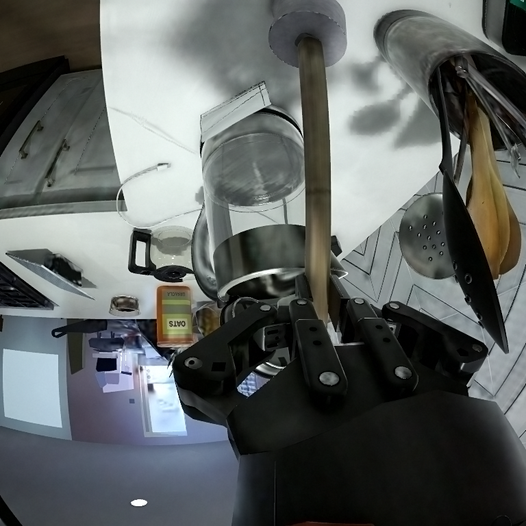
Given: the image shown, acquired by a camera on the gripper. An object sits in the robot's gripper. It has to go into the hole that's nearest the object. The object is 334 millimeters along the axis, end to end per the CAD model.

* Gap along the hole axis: 3 mm
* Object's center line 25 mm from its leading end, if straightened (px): (307, 58)
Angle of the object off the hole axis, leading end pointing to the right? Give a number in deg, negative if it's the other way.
-8
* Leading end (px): (309, 42)
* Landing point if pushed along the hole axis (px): (310, 40)
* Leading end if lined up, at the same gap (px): (307, 44)
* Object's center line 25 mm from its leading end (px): (311, 61)
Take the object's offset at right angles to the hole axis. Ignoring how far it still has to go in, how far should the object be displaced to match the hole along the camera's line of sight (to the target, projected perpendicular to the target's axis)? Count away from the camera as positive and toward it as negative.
+2 mm
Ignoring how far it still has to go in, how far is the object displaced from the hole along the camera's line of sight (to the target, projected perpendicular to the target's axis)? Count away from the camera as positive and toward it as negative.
-2 mm
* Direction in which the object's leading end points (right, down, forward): [0.03, -1.00, -0.02]
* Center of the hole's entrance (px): (307, 42)
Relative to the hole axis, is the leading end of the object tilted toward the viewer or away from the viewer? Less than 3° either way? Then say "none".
Toward
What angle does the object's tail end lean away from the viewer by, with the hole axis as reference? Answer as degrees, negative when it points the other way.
8
